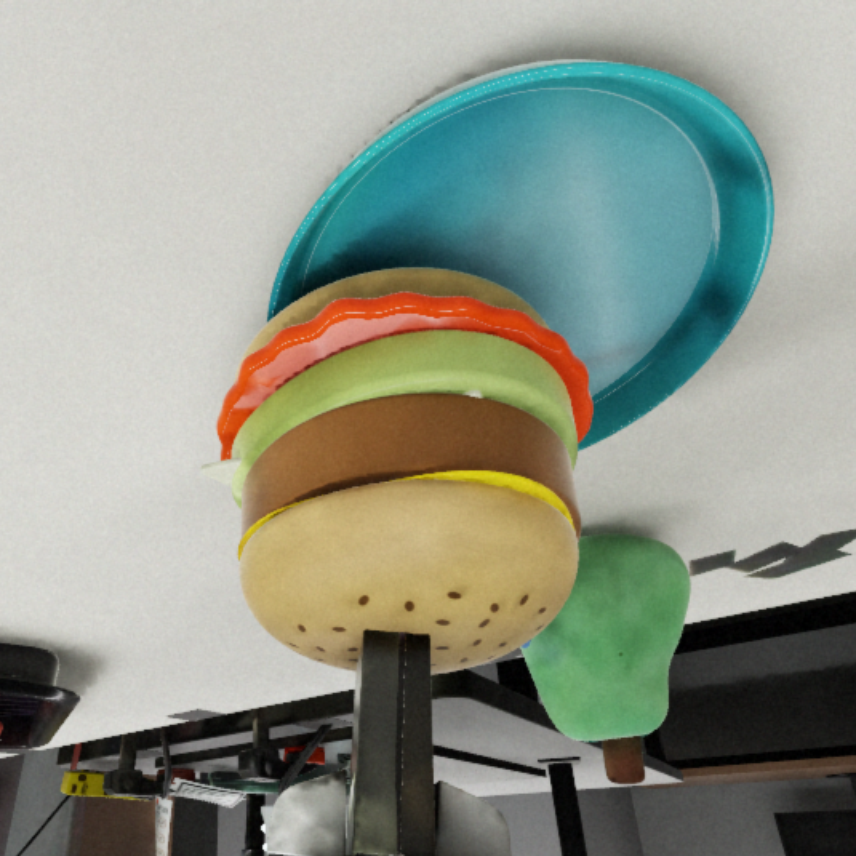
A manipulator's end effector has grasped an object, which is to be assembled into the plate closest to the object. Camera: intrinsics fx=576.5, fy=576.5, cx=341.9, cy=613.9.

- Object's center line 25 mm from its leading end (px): (395, 493)
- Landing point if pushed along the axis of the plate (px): (387, 379)
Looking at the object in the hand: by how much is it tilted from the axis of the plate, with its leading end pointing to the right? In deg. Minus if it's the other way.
1
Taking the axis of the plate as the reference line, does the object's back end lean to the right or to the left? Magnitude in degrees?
1° left
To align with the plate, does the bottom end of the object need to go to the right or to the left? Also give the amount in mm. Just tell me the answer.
24.4 mm right
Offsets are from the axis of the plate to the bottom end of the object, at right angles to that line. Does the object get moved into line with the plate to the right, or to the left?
right
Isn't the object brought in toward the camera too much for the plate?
No
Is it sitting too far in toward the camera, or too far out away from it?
Too far out away from it
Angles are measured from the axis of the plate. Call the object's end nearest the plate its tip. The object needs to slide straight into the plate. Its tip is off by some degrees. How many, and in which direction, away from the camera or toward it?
3 degrees, toward the camera.
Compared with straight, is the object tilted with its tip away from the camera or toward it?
It's tilted with its tip toward the camera.
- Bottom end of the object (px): (388, 395)
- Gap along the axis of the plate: 4.5 mm
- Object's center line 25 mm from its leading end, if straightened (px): (396, 490)
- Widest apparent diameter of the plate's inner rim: 520 px
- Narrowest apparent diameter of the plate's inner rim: 359 px
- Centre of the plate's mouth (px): (496, 349)
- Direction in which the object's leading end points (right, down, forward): [-0.04, -0.95, 0.30]
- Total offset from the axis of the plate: 24.5 mm
